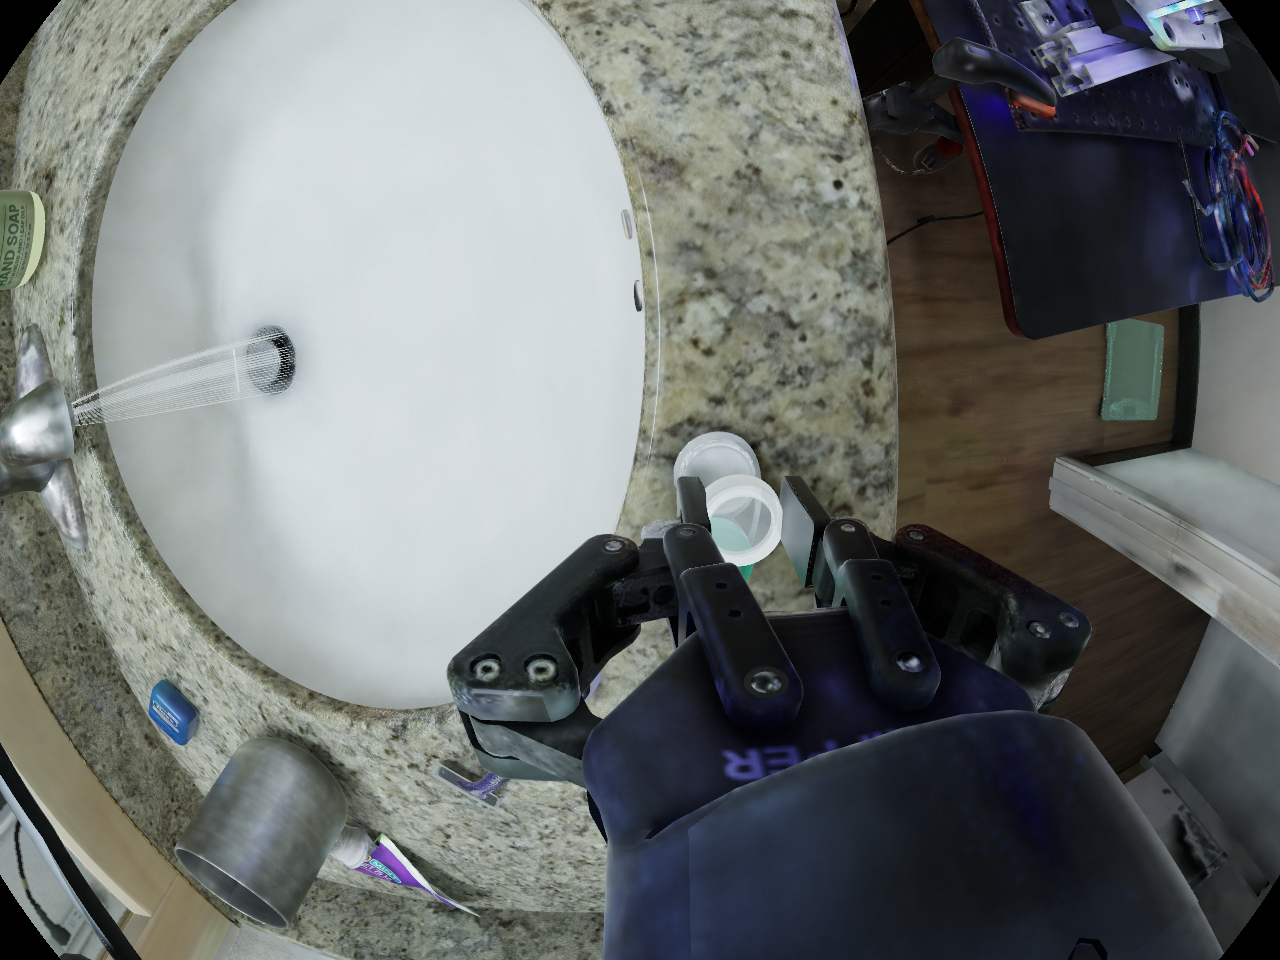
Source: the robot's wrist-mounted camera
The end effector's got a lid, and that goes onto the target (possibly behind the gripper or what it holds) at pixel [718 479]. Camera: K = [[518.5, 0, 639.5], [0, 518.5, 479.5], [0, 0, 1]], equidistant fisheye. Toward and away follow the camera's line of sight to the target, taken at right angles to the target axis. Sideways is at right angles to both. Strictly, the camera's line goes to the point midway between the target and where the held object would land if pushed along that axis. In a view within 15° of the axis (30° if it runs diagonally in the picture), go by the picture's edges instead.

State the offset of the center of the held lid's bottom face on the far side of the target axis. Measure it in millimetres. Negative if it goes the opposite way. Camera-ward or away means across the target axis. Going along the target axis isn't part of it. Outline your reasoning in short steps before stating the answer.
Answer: Leading end at [737, 517], target at [718, 479]
Gap along the axis ≈ 6.5 mm
Pushed straight on, it lands at [733, 510]
Its miss has a component of 34.3 px further from the camera
Scale that way ≈ 2.6 px/mm
Offset = 34.3 / 2.6 = 13.2 mm
So: +13.2
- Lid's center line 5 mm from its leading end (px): [739, 523]
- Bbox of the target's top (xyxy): [680, 442, 756, 515]
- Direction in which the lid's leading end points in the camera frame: [0.00, -0.32, 0.95]
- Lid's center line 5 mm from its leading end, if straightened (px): [739, 522]
